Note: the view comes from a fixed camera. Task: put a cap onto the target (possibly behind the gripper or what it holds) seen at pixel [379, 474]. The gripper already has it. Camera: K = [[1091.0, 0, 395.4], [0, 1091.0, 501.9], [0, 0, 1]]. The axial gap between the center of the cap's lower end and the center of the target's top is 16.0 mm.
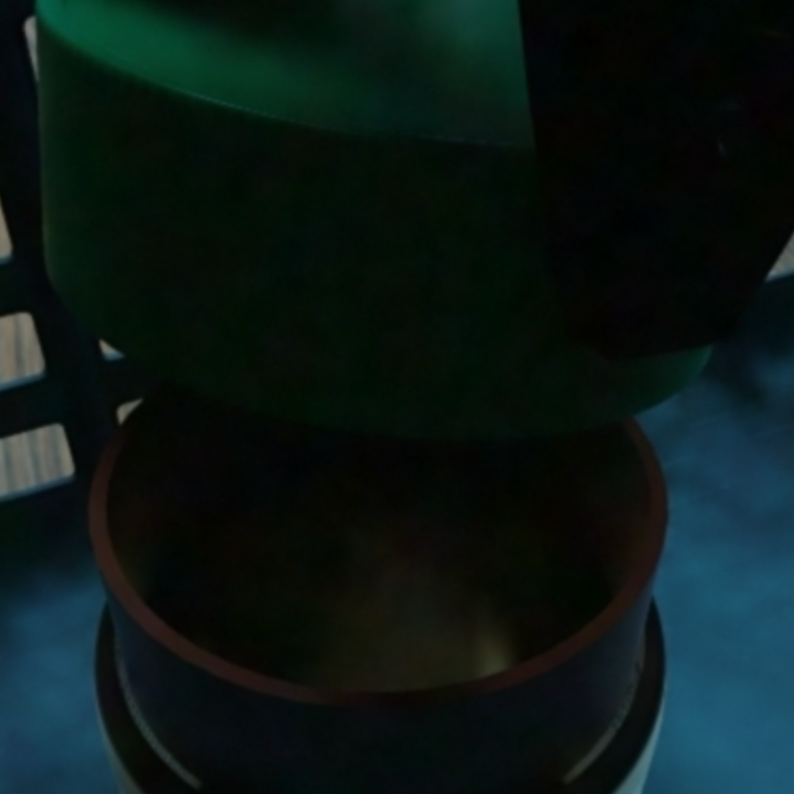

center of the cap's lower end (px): (387, 262)
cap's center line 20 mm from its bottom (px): (414, 61)
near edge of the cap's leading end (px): (397, 438)
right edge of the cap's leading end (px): (704, 298)
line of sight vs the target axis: 48.2°
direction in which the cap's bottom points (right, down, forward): [-0.13, 0.80, 0.58]
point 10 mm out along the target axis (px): (378, 397)
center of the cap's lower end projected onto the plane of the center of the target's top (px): (388, 385)
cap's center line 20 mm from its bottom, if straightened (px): (386, 69)

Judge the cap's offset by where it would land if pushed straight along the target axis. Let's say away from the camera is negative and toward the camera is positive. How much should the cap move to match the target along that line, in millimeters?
+15.1 mm

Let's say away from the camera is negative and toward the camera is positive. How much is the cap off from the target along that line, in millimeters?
-15.1 mm

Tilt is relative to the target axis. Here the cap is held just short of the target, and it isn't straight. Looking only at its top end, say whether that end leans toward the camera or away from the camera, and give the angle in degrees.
Away from the camera, 7.4°

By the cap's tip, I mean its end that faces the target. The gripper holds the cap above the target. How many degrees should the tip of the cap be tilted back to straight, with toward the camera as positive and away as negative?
-7.4°

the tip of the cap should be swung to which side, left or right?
right

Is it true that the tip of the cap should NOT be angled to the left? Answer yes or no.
yes
